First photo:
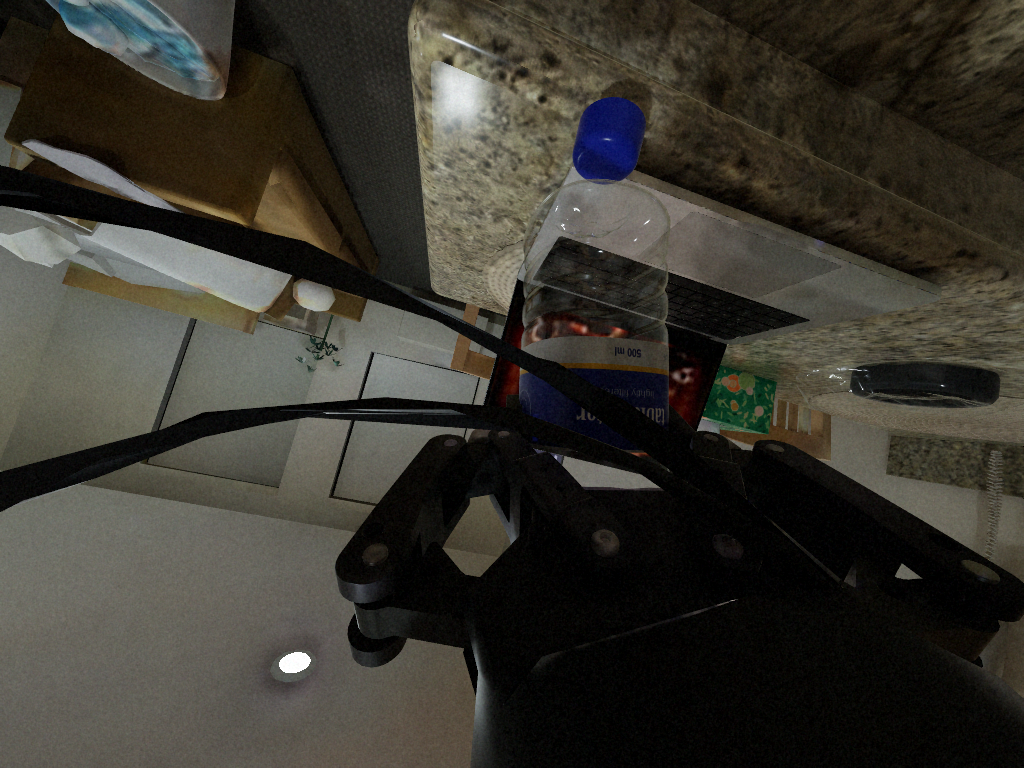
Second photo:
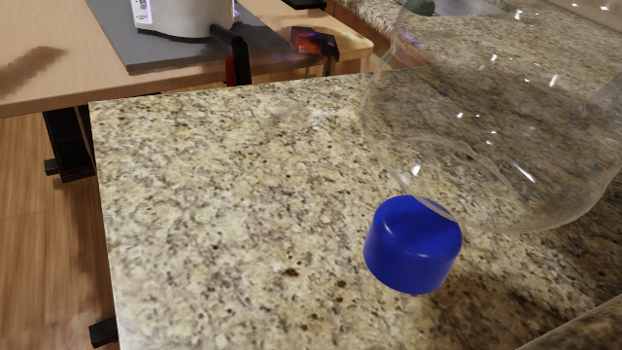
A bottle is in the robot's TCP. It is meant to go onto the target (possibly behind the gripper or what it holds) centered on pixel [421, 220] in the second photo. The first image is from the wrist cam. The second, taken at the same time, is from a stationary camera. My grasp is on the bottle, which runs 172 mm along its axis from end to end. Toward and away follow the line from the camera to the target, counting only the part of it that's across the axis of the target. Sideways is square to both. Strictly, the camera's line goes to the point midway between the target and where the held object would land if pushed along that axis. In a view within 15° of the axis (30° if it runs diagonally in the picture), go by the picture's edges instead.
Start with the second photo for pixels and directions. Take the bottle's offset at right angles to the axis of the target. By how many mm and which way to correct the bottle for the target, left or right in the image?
3 mm left

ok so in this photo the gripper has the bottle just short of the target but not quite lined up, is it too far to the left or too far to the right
too far to the right

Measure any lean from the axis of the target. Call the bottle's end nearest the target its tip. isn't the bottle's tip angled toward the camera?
yes

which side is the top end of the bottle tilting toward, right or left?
right
